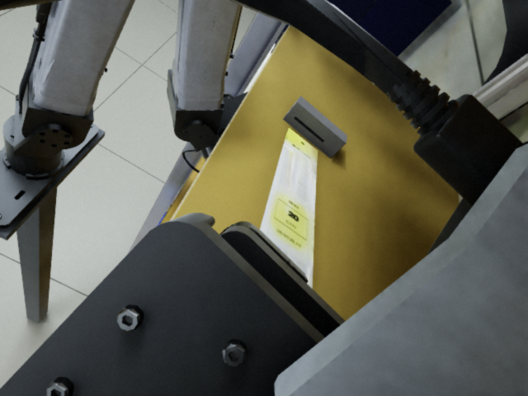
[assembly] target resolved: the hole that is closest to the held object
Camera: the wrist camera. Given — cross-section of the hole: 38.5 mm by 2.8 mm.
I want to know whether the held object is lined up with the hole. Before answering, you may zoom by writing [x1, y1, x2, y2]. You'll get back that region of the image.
[240, 90, 350, 200]
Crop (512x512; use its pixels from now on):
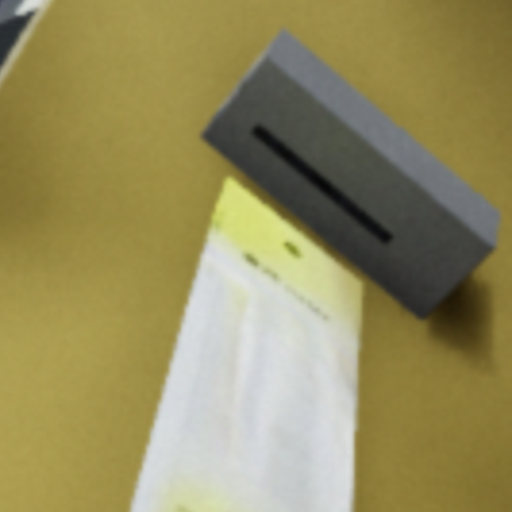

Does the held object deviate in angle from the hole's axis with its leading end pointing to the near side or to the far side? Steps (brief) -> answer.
If it were straight, the held object would be seen about 22° from end-on
It's seen about 20° from end-on
Its back end leans 22 - 20 = 2° to the near side, so its leading end points to the far side
So: far side

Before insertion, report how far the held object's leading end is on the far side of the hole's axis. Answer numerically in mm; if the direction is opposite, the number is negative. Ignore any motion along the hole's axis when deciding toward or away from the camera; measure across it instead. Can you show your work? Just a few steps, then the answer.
Leading end at [295, 232], hole at [322, 184]
Gap along the axis ≈ 13.0 mm
Pushed straight in, it lands at [303, 211]
Its miss has a component of 31.9 px to the far side
Scale that way ≈ 4.39 px/mm
Offset = 31.9 / 4.39 = 7.3 mm
So: 7.3

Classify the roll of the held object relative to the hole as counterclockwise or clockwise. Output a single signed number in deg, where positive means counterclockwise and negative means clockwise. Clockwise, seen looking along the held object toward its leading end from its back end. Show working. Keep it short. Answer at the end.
Across its leading end, its midline runs from [226, 178] to [362, 285]
Matched to the hole, that would run from [226, 177] to [362, 285]
So it's rolled about 0°
So: 0

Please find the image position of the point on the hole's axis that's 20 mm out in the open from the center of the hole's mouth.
[310, 216]

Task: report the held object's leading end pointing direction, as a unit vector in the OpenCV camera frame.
[0.15, -0.48, 0.86]

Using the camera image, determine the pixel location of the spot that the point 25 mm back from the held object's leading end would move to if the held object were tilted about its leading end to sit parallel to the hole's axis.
[277, 275]

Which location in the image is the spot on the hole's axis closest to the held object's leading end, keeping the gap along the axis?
[314, 204]
